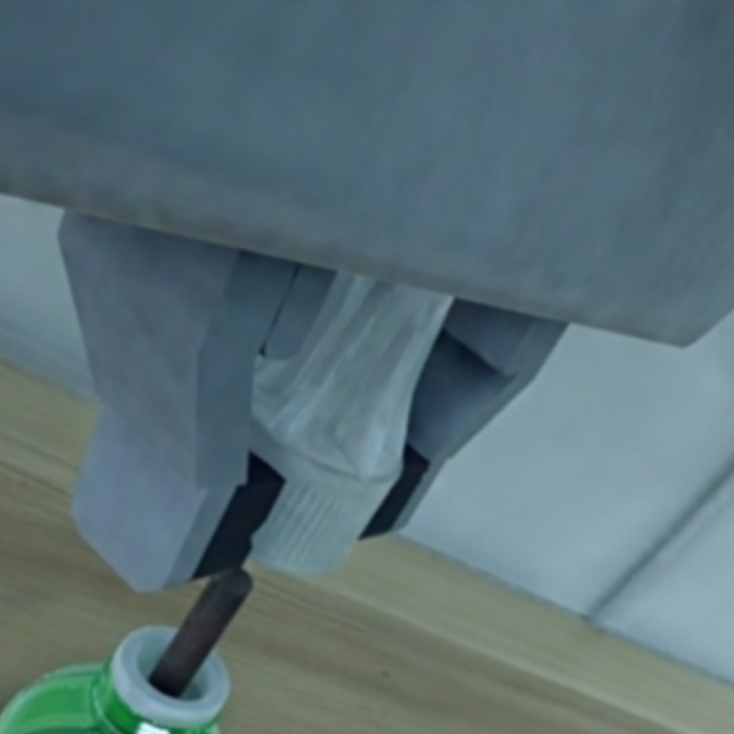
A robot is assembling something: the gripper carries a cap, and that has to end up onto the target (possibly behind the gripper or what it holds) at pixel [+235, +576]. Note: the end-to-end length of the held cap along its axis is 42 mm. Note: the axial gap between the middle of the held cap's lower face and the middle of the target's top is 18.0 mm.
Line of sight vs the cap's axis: 60°
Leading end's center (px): (262, 507)
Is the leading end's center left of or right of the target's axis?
Left
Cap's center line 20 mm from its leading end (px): (328, 399)
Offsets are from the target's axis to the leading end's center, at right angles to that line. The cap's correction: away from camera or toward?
Away from the camera.
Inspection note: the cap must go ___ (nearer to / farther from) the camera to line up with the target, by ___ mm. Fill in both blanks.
Farther from, 7 mm
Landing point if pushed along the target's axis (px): (209, 591)
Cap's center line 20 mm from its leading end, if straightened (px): (329, 400)
